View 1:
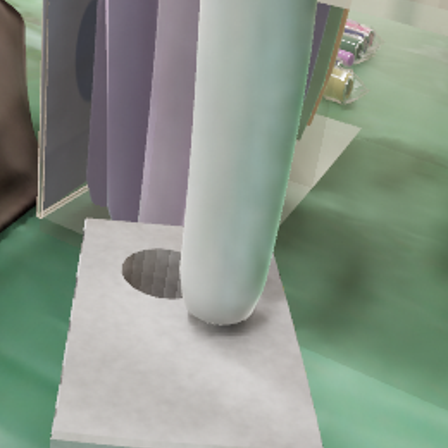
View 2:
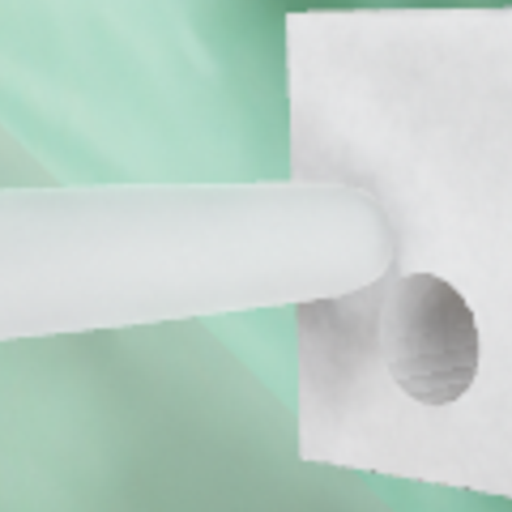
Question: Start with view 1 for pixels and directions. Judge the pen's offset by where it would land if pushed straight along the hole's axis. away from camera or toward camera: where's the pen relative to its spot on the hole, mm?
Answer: toward camera, 8.2 mm

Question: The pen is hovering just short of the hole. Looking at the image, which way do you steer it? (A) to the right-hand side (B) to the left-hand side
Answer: B

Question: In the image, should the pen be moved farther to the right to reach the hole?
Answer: No

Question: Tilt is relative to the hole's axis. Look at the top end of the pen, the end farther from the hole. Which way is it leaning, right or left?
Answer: Left

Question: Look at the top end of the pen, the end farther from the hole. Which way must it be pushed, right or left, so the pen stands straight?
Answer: Right

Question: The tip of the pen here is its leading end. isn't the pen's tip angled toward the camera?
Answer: no
